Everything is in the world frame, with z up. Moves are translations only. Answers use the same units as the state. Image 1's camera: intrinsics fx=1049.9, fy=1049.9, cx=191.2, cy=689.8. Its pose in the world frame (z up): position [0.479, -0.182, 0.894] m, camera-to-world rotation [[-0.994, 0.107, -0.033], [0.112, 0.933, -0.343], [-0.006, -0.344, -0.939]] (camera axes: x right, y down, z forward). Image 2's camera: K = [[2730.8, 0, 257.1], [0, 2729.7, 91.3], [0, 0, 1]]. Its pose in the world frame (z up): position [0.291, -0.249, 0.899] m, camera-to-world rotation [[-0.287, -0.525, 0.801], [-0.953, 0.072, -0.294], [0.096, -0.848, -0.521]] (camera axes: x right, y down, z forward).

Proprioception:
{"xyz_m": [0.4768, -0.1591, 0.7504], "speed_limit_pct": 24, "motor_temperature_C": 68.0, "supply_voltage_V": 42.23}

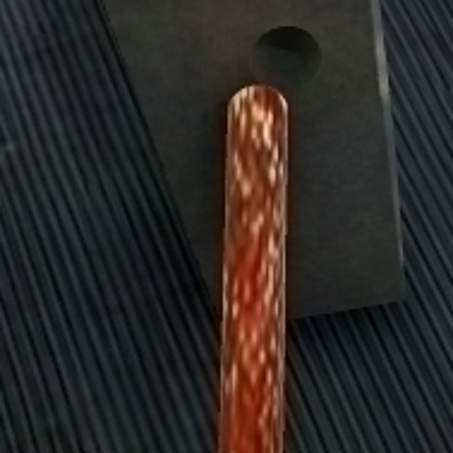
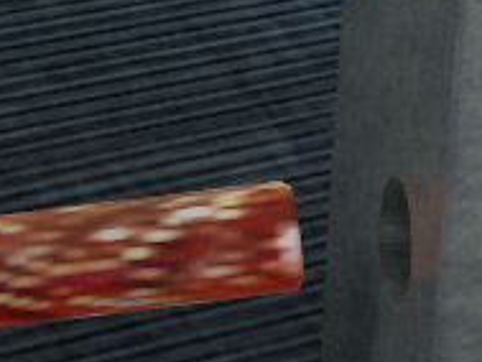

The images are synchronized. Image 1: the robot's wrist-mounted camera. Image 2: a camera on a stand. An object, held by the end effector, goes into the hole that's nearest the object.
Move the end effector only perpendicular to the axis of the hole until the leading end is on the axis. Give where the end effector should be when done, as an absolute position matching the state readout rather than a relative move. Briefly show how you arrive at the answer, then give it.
Now at [0.4768, -0.1591, 0.7504]
Move by [-0.0039, 0.0005, 0.0019]
x: 0.4768 - 0.0039 = 0.4729
y: -0.1591 + 0.0005 = -0.1586
z: 0.7504 + 0.0019 = 0.7523
=> [0.4729, -0.1586, 0.7523]
